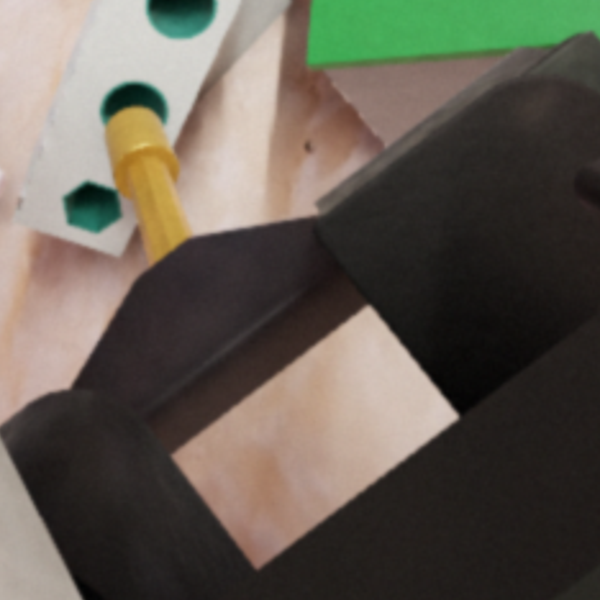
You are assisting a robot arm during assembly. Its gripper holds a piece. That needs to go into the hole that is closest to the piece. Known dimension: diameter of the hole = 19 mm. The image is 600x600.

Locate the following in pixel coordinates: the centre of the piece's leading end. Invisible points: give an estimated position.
[132, 130]
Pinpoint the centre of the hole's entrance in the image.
[134, 112]
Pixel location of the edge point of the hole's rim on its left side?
[103, 111]
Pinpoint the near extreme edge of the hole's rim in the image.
[134, 84]
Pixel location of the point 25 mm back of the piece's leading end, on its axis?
[149, 181]
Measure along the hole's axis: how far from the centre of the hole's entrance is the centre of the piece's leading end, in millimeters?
14 mm
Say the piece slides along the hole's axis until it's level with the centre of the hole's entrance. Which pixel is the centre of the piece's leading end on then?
[132, 107]
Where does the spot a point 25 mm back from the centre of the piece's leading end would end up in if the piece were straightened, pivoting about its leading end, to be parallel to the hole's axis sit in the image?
[131, 182]
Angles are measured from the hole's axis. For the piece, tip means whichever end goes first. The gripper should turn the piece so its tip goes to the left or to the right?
So the tip goes to the right.
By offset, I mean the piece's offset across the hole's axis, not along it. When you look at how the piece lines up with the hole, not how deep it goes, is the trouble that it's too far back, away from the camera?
No
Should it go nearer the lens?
No
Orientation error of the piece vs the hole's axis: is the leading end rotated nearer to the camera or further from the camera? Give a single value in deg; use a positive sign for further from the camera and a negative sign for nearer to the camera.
0
